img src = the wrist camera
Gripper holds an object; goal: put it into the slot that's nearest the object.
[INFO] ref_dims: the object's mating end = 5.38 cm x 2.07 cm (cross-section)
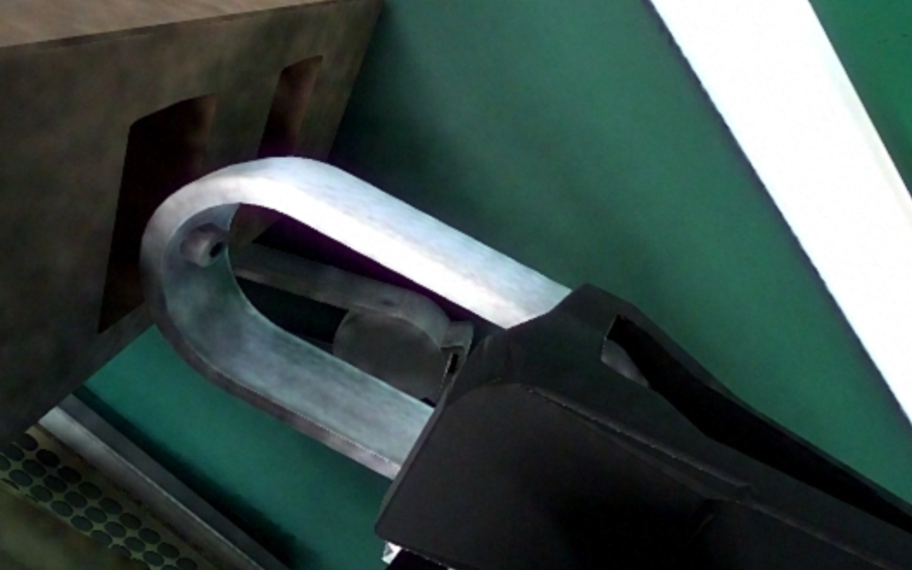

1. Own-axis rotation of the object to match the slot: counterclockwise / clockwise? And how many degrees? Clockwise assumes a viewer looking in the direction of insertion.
6° counterclockwise

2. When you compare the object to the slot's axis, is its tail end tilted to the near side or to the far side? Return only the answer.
near side

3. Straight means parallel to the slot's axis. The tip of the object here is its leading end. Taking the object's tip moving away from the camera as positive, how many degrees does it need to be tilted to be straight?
-4°

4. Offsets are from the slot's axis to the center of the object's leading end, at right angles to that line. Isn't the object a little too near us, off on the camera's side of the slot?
Yes

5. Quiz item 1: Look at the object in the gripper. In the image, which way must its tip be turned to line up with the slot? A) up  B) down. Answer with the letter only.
B

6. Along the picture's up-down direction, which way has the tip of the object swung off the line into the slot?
Upward
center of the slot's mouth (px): (157, 214)
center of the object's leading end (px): (172, 221)
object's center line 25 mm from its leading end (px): (273, 274)
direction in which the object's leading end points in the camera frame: [-0.88, -0.47, -0.01]
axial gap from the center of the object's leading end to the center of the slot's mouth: 4 mm
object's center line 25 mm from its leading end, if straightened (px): (277, 271)
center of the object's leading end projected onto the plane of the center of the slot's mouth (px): (154, 212)
